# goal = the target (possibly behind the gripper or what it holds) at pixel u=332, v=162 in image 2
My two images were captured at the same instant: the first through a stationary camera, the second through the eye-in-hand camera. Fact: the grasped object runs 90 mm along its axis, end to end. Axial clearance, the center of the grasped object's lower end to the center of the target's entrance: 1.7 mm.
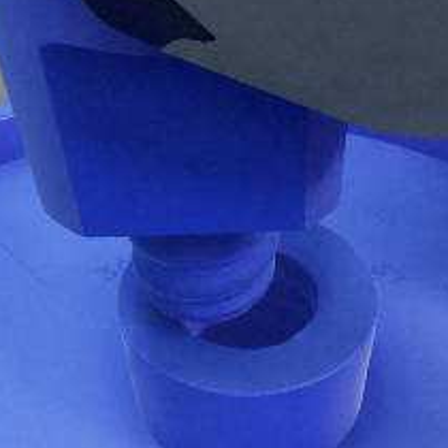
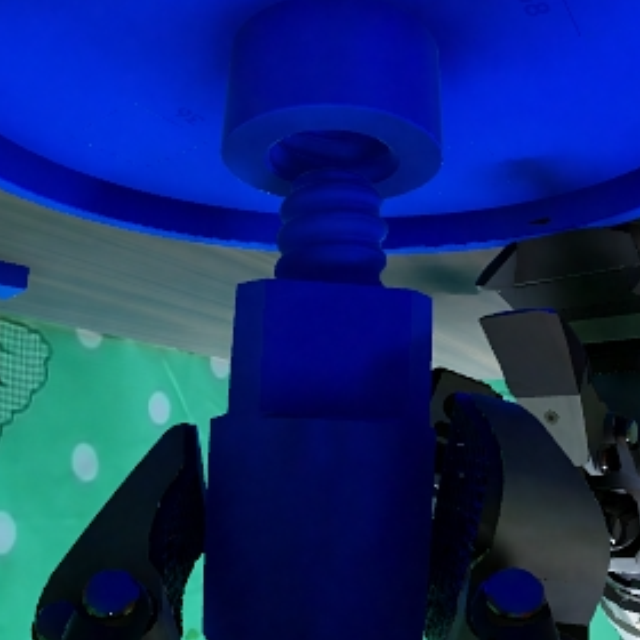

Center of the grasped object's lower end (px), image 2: [334, 184]
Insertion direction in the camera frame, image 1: [-0.10, 0.68, 0.72]
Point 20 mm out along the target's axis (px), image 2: [329, 257]
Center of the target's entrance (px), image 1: [249, 289]
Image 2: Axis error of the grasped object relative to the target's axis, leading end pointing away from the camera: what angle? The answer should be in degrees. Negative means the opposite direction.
-0.3
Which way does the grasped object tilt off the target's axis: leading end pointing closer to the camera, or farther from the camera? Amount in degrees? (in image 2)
Closer, 0.3°
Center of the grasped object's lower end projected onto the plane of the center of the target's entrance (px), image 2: [334, 177]
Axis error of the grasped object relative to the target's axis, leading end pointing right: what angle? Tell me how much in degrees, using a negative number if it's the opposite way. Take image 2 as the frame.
0.8
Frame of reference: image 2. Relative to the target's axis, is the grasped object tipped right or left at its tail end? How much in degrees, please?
Left, 0.8°
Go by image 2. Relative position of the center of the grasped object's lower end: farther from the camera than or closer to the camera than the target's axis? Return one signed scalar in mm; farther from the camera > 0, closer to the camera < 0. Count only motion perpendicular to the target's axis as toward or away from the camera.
7.0
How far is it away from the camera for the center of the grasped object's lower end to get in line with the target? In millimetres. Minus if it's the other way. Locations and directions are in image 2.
-7.0
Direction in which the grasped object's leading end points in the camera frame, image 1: [-0.09, 0.69, 0.72]
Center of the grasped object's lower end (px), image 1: [207, 289]
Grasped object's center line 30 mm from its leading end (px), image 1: [191, 124]
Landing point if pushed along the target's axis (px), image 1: [207, 296]
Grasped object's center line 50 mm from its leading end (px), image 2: [322, 428]
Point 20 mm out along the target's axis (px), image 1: [247, 193]
